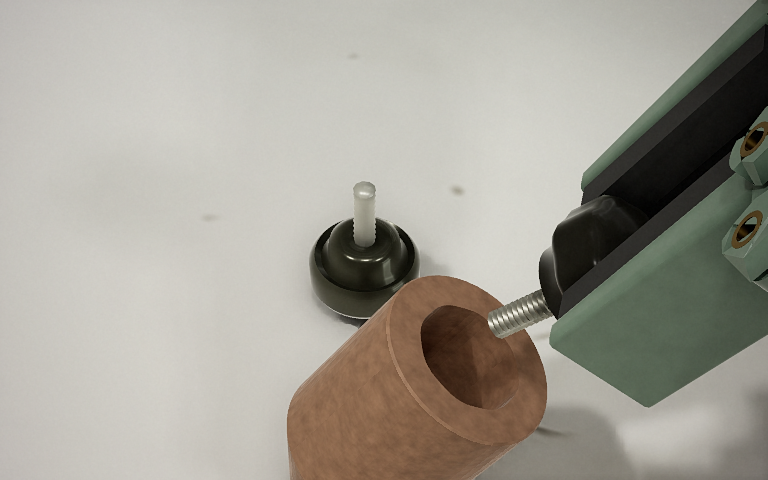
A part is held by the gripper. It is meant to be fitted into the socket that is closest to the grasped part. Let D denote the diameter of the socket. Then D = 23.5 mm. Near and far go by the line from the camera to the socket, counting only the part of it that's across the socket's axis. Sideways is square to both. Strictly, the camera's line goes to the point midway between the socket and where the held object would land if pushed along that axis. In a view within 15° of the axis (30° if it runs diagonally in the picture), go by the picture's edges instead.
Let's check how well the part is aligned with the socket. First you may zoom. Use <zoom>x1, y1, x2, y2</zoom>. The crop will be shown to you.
<zoom>360, 190, 630, 460</zoom>
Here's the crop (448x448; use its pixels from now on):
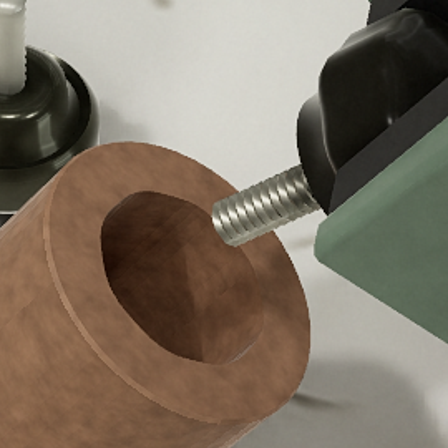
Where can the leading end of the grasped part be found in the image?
(227,223)
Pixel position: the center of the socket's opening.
(183,276)
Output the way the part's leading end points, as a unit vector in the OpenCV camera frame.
[-0.72, 0.38, 0.58]
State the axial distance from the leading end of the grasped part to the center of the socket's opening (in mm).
12.6
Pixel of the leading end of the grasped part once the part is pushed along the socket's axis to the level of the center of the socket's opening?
(166,277)
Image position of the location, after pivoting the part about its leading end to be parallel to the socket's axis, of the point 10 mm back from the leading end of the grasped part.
(279,178)
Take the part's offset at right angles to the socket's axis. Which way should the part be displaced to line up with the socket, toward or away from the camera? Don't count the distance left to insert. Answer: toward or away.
away
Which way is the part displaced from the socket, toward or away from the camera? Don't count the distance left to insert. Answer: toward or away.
toward
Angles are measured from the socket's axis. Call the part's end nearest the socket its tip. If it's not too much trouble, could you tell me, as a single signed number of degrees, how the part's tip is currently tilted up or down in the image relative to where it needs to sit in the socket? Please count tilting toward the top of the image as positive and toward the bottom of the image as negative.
+14°
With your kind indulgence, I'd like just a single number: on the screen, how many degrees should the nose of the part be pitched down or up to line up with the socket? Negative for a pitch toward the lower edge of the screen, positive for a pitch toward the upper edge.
-14°
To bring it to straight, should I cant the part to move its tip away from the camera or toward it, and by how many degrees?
Tip away from the camera, 5°
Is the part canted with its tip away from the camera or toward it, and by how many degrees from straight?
Tip toward the camera, 5°
